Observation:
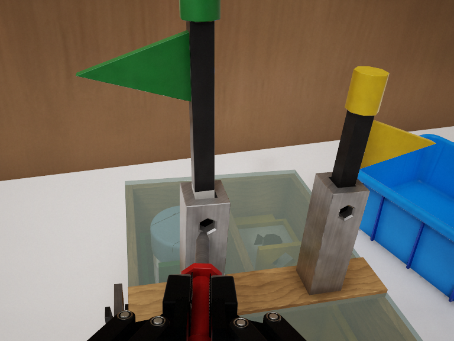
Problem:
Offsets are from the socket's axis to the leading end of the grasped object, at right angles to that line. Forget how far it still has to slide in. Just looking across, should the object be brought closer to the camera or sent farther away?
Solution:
closer

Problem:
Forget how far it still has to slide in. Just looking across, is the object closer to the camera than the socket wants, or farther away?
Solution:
farther away

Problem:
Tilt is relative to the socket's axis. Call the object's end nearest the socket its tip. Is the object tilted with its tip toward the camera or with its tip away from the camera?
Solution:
It's tilted 3° with its tip away from the camera.

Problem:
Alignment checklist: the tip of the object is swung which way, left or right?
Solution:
right

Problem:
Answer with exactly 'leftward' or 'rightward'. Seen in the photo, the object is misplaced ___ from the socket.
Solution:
leftward

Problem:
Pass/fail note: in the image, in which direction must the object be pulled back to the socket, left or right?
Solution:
Right

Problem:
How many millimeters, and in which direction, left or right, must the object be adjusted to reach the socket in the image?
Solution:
3 mm, right
